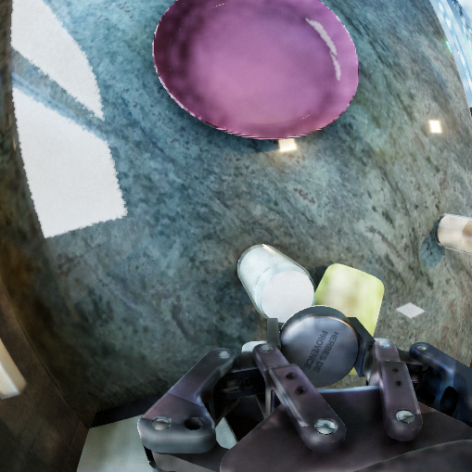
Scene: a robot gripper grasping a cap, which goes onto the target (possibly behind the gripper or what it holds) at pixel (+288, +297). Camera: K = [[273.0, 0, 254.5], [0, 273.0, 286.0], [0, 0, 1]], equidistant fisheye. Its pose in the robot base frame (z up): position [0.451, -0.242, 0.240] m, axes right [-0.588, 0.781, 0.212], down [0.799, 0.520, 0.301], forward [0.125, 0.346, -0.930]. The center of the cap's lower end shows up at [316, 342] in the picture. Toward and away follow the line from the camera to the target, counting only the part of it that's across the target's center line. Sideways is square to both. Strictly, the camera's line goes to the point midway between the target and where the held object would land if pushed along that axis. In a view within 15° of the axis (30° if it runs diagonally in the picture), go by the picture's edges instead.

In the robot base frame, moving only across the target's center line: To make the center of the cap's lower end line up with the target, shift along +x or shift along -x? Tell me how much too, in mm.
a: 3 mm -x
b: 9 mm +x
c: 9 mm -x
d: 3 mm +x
c

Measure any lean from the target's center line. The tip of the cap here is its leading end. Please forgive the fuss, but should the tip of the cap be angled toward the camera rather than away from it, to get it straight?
Yes

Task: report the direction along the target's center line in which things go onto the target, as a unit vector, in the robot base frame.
[0.00, 0.00, -1.00]

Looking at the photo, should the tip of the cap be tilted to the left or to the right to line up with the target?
To the left.

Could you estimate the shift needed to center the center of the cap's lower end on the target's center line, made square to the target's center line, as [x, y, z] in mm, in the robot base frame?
[-8.6, -13.9, 0.0]

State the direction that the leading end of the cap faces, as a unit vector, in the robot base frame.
[-0.12, 0.23, -0.96]

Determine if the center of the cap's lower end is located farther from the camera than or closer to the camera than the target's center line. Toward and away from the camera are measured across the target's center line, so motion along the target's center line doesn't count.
farther

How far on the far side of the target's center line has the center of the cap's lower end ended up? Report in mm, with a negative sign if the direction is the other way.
15

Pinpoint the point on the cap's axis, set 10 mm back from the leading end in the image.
[319, 350]

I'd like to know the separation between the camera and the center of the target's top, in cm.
17.8 cm

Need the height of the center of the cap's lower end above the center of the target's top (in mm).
34

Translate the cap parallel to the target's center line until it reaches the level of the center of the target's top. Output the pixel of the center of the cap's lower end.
[296, 318]

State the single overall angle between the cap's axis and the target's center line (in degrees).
15
